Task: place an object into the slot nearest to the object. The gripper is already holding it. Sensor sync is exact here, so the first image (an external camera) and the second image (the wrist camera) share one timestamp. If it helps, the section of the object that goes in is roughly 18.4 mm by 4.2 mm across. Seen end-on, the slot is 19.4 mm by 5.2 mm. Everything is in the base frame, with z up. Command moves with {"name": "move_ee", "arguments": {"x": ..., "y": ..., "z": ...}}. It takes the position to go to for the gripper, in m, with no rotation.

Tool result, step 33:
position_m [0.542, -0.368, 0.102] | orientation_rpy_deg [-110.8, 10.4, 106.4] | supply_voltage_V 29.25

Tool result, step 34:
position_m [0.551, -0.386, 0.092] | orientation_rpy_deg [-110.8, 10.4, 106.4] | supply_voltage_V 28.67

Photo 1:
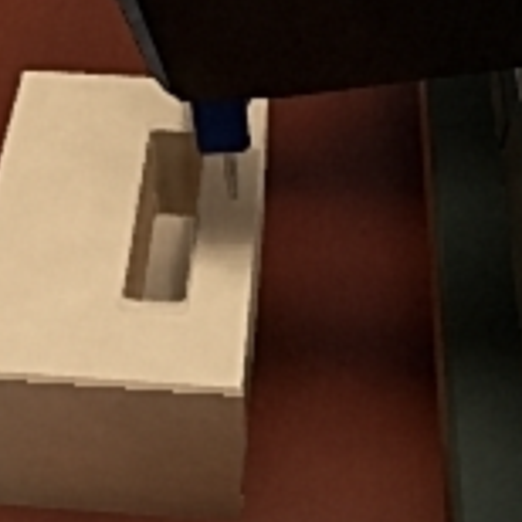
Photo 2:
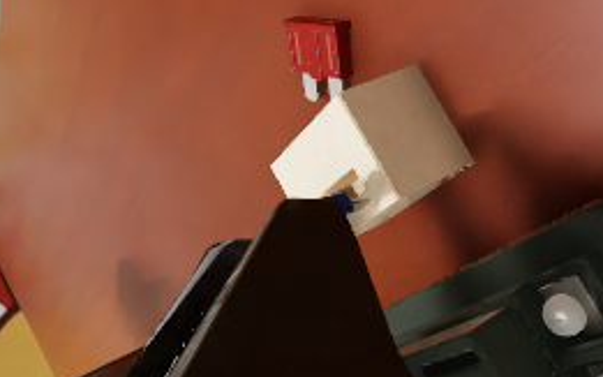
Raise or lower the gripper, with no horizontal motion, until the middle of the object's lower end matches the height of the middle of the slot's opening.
{"name": "move_ee", "arguments": {"x": 0.551, "y": -0.386, "z": 0.090}}

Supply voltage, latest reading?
28.67 V

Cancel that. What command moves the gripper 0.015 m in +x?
{"name": "move_ee", "arguments": {"x": 0.566, "y": -0.386, "z": 0.092}}
